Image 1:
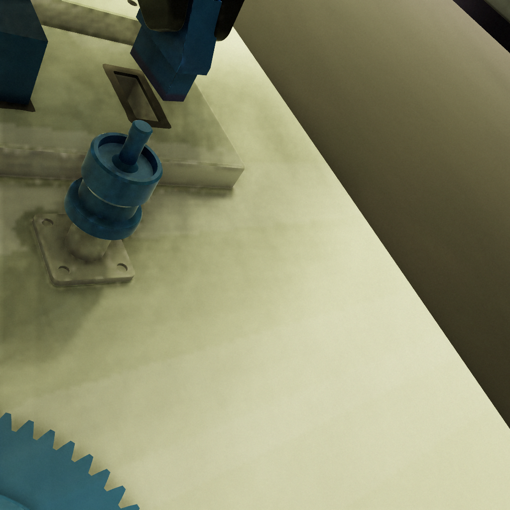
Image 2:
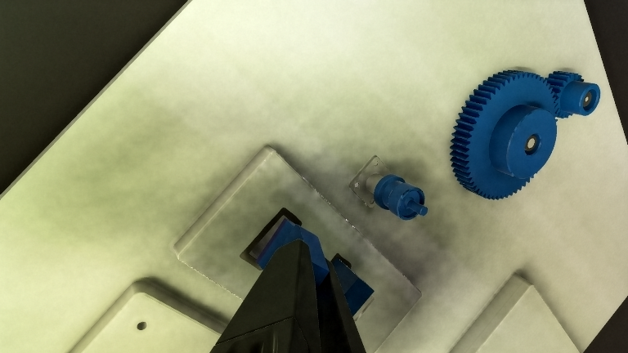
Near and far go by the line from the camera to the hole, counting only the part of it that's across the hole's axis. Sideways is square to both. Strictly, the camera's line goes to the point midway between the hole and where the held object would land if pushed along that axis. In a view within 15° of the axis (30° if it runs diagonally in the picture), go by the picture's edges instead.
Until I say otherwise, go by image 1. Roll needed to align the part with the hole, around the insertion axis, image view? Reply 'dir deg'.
cw 9

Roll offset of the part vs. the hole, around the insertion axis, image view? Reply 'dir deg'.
ccw 9

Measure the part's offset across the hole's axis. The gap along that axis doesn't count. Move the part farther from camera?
No

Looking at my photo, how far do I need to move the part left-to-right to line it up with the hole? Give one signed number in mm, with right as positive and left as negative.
-3 mm

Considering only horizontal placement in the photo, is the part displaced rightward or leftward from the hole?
It's displaced rightward.

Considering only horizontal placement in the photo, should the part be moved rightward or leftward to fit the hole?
It should be moved leftward.
